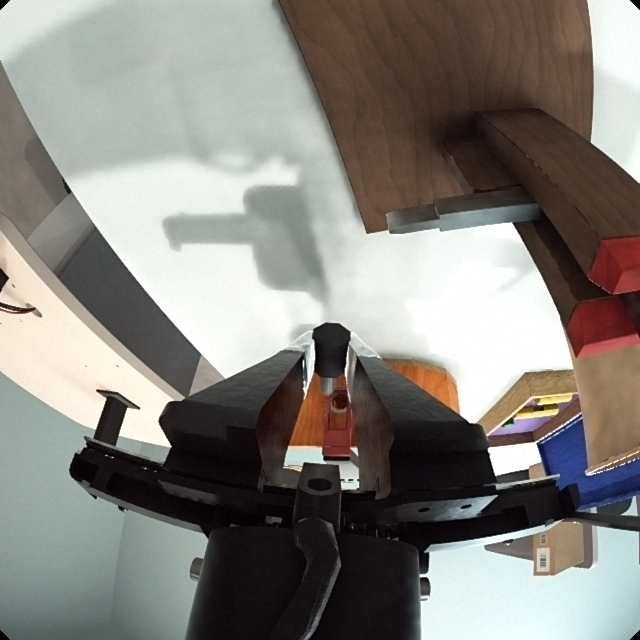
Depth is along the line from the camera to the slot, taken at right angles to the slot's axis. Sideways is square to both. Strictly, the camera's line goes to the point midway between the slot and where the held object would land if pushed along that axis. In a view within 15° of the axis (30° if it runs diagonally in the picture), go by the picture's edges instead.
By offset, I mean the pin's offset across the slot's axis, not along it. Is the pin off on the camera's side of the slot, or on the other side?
the other side
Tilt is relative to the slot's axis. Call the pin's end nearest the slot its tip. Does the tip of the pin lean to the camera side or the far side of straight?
It leans to the camera side, by 3°.
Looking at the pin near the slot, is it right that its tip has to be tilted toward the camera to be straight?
No
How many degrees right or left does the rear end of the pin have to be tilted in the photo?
19° left.
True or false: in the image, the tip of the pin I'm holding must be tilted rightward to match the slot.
True
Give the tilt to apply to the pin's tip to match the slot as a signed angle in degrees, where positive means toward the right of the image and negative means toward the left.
+19°
